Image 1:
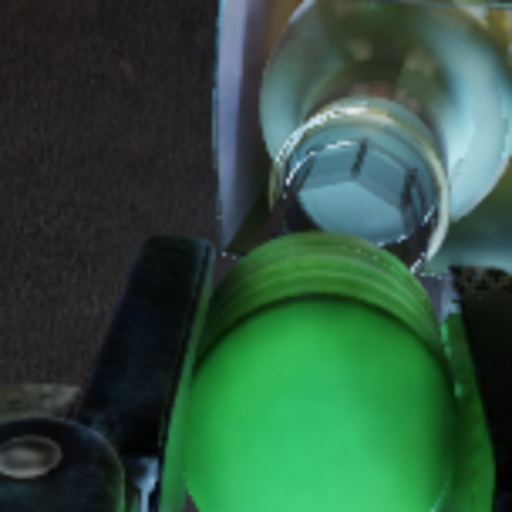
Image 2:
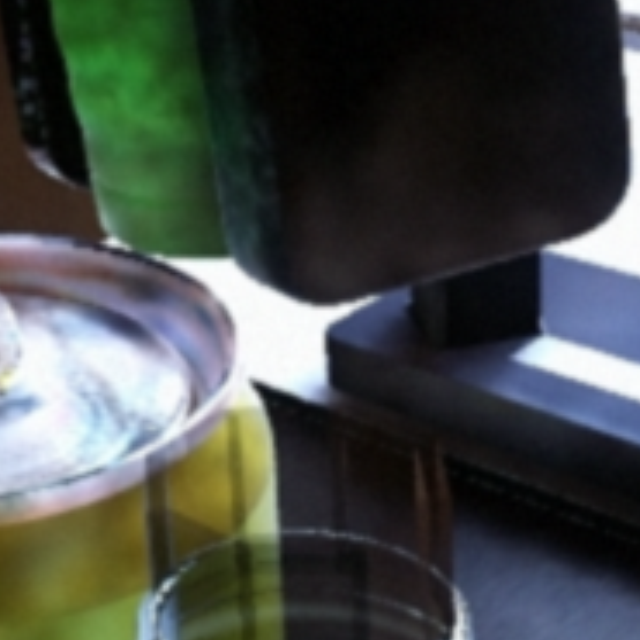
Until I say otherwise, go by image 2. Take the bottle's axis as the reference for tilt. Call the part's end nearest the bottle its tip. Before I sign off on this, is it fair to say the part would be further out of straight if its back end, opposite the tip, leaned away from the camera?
Yes
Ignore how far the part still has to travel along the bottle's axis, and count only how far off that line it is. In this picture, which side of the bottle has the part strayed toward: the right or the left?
It has strayed toward the right.
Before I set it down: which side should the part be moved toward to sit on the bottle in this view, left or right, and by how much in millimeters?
Left, 2 millimeters
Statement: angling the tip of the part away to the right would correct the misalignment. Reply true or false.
false
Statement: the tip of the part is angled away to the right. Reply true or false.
true
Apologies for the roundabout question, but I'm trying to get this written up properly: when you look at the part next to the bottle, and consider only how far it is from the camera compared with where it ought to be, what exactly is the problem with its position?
It's too far from the camera
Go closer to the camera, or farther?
Closer.
